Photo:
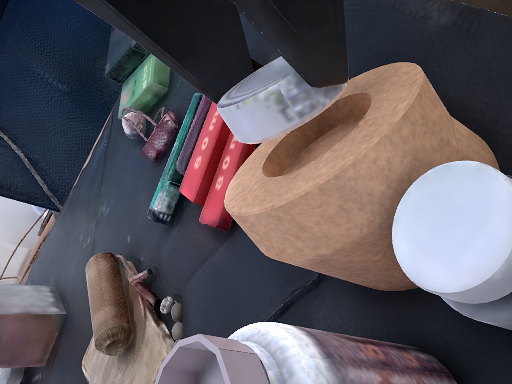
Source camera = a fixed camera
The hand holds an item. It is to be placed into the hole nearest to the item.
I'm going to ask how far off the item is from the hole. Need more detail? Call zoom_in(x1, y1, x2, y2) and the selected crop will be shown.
zoom_in(200, 10, 450, 260)
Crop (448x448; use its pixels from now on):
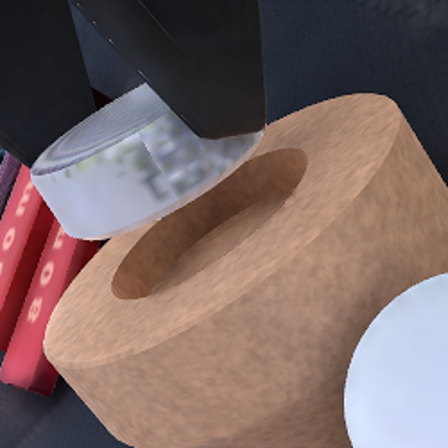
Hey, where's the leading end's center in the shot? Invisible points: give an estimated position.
[167, 182]
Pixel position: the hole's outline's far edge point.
[186, 198]
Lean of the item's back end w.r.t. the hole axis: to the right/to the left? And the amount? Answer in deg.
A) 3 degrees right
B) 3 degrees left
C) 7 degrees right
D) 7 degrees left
C
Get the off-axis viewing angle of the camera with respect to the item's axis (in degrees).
76 degrees
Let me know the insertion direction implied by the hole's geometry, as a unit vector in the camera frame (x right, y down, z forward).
[0.60, 0.74, 0.31]
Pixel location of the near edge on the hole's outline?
[227, 253]
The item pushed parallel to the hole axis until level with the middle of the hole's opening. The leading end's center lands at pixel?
[197, 223]
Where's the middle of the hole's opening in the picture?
[204, 222]
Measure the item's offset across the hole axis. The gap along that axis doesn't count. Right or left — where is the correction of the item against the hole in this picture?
Right
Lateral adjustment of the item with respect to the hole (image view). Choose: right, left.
Right
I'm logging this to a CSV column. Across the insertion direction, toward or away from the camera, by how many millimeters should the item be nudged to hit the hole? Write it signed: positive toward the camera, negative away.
1.7
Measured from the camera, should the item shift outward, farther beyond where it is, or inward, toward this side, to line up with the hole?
Inward
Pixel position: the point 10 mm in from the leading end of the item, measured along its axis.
[137, 129]
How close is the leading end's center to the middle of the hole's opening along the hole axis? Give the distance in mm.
8.7 mm
